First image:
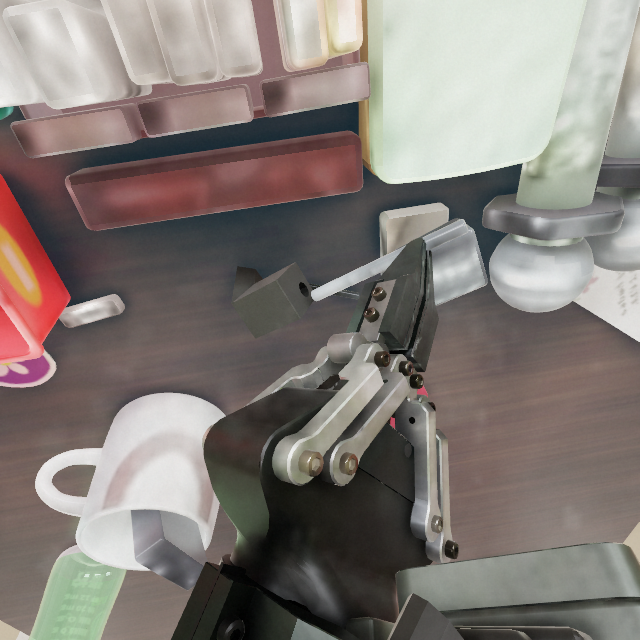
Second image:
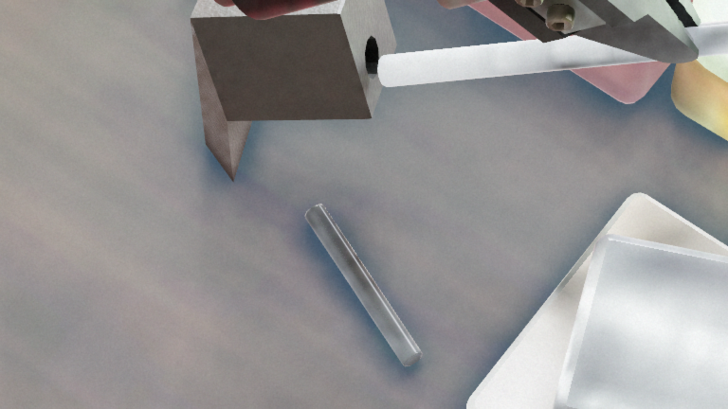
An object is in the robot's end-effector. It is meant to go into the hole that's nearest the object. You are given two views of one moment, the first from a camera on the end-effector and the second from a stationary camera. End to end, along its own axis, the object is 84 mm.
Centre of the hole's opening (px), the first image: [304, 289]
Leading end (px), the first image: [314, 296]
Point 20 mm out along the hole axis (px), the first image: [333, 275]
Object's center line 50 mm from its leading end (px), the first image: [394, 258]
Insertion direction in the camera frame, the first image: [-0.81, 0.34, 0.47]
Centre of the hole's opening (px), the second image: [372, 57]
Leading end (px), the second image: [382, 71]
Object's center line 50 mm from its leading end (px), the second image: [618, 47]
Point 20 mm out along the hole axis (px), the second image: [464, 55]
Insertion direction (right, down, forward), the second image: [-0.95, 0.00, 0.33]
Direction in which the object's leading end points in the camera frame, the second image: [-0.93, 0.07, 0.36]
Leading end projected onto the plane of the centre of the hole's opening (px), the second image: [364, 71]
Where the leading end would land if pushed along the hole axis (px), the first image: [308, 298]

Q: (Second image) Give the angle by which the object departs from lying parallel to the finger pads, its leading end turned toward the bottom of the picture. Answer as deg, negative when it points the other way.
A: 1

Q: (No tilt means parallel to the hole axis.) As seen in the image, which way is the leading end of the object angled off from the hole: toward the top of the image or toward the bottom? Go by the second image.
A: bottom

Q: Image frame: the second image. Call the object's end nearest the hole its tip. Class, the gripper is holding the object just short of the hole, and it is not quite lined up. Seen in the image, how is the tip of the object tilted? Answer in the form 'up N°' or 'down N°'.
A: down 4°

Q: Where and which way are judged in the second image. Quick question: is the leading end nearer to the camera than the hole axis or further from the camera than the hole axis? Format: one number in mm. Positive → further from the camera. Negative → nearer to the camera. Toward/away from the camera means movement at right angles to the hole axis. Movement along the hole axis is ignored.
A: -4.8

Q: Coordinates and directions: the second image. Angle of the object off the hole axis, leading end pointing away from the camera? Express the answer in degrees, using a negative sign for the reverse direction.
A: 2

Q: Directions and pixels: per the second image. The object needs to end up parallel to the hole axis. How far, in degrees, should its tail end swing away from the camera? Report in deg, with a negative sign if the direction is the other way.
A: 2
